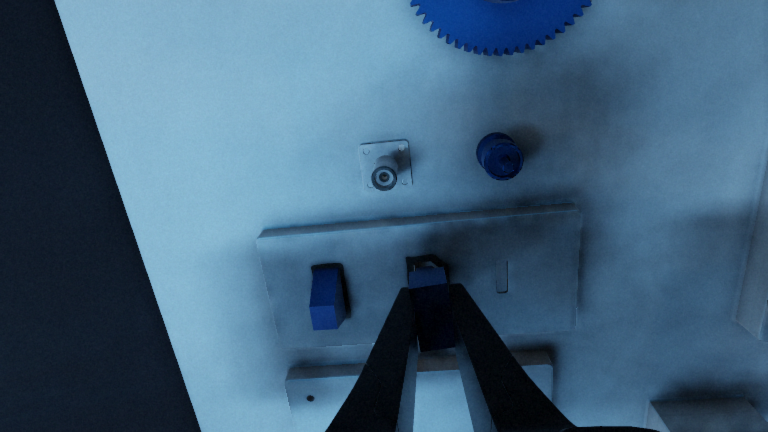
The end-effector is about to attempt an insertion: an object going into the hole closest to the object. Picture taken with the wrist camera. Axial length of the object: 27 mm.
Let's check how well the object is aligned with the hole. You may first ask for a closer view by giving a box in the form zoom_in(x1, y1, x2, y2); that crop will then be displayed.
zoom_in(350, 240, 480, 370)
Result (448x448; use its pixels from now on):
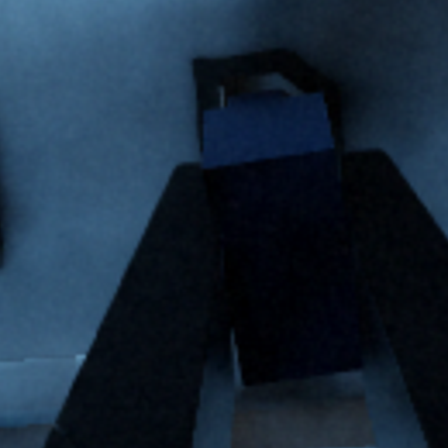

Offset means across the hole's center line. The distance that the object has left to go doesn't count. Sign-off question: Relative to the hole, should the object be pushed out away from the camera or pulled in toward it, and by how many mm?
Out away from the camera, 1.0 mm

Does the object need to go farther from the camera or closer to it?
Farther from the camera, by 1.0 mm.

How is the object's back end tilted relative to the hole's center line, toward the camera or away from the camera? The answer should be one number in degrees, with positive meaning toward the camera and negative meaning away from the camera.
11

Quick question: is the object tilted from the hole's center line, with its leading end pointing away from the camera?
yes

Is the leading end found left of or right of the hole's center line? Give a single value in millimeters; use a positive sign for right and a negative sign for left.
0.4
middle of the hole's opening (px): [271, 150]
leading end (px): [276, 164]
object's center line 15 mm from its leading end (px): [282, 219]
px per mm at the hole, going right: 9.2
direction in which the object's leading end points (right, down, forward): [0.06, -0.19, 0.98]
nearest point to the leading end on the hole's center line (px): [274, 173]
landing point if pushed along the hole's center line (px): [274, 142]
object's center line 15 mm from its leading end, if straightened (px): [285, 244]
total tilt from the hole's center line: 11 degrees
